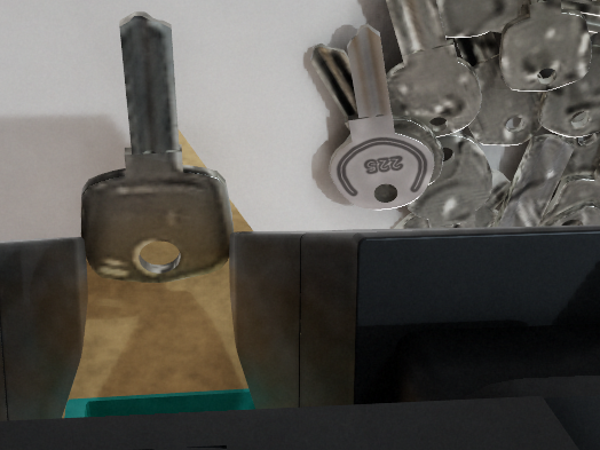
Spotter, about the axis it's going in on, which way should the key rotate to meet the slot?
Clockwise
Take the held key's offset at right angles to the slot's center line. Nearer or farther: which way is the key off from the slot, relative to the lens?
Farther
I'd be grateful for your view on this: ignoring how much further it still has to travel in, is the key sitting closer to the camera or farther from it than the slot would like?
farther
